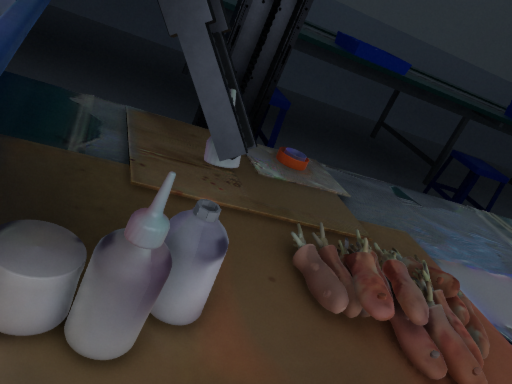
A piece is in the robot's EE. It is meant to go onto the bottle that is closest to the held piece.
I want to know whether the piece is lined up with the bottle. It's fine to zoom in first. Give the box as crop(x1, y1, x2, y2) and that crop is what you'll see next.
crop(110, 90, 300, 280)
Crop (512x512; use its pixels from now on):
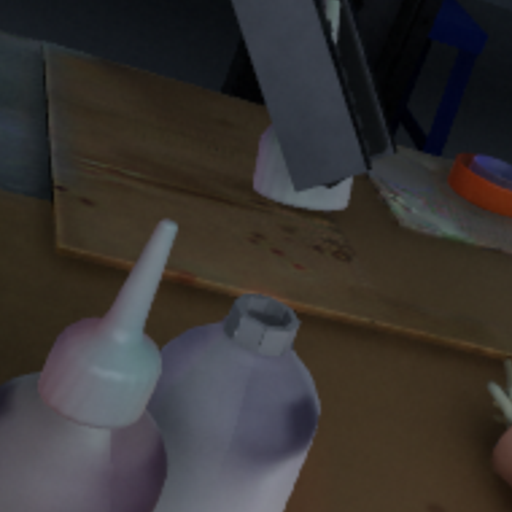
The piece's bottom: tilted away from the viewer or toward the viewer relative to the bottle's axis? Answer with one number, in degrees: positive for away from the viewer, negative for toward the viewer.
-2.5
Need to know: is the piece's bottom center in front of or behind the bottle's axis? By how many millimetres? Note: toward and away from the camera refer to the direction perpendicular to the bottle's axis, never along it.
In front, 4 mm
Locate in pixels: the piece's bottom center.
(300, 199)
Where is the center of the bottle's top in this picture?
(267, 311)
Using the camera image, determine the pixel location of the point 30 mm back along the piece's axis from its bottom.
(328, 27)
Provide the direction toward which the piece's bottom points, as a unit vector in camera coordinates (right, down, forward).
[-0.18, 0.92, 0.36]
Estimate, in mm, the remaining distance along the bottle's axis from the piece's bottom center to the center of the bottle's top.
25 mm
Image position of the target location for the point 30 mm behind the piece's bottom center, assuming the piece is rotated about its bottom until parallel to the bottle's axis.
(365, 40)
